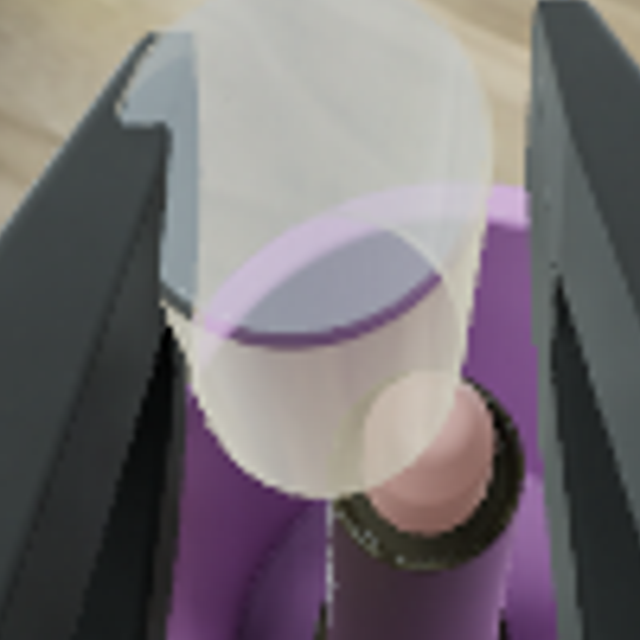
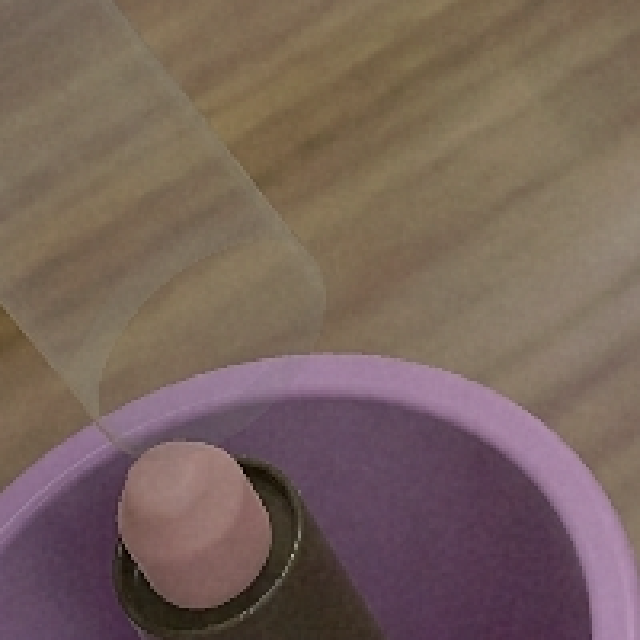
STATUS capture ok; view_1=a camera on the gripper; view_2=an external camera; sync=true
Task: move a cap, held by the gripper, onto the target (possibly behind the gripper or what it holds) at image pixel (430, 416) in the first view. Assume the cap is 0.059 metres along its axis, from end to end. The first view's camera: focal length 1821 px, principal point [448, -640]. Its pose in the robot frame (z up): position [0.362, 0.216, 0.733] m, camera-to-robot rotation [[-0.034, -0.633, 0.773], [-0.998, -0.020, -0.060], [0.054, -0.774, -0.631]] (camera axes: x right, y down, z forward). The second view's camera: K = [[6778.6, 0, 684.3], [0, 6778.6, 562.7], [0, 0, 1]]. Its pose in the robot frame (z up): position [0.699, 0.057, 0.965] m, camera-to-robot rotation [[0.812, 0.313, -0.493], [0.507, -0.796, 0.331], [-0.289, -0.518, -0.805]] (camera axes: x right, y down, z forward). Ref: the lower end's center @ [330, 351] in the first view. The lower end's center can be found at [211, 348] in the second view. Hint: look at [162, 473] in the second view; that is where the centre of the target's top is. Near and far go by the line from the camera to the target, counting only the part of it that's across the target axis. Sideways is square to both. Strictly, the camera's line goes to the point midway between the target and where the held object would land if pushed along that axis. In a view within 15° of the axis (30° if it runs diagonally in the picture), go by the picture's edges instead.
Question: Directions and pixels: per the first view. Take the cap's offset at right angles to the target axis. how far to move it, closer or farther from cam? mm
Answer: closer, 1.5 mm
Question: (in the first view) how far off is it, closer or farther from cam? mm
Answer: farther, 1.5 mm
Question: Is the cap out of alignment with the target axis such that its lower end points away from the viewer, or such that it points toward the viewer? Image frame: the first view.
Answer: away
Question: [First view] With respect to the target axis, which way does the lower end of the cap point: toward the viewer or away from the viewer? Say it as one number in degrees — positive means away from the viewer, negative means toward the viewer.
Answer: 13
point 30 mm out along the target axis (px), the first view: [451, 236]
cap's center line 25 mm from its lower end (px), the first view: [326, 281]
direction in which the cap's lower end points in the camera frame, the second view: [0.45, 0.59, 0.67]
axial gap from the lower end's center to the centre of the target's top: 6.6 mm
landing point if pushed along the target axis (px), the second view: [242, 397]
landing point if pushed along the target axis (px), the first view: [329, 387]
